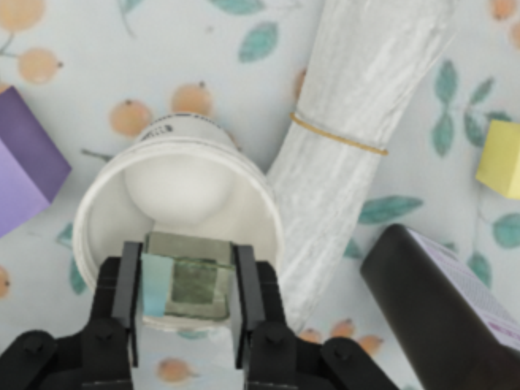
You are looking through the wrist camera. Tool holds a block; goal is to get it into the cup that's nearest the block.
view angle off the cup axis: 28°

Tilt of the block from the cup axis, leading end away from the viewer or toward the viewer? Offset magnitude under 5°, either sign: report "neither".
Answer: toward
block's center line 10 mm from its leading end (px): (188, 282)
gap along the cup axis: 4.4 mm

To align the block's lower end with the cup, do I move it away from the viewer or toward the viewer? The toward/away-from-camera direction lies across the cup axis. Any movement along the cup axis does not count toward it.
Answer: toward

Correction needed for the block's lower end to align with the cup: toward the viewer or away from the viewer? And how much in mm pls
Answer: 3.3 mm toward

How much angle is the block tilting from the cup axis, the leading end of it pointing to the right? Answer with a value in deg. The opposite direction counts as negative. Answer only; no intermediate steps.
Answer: 1
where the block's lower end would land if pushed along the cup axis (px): (188, 258)
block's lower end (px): (188, 264)
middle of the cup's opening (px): (179, 249)
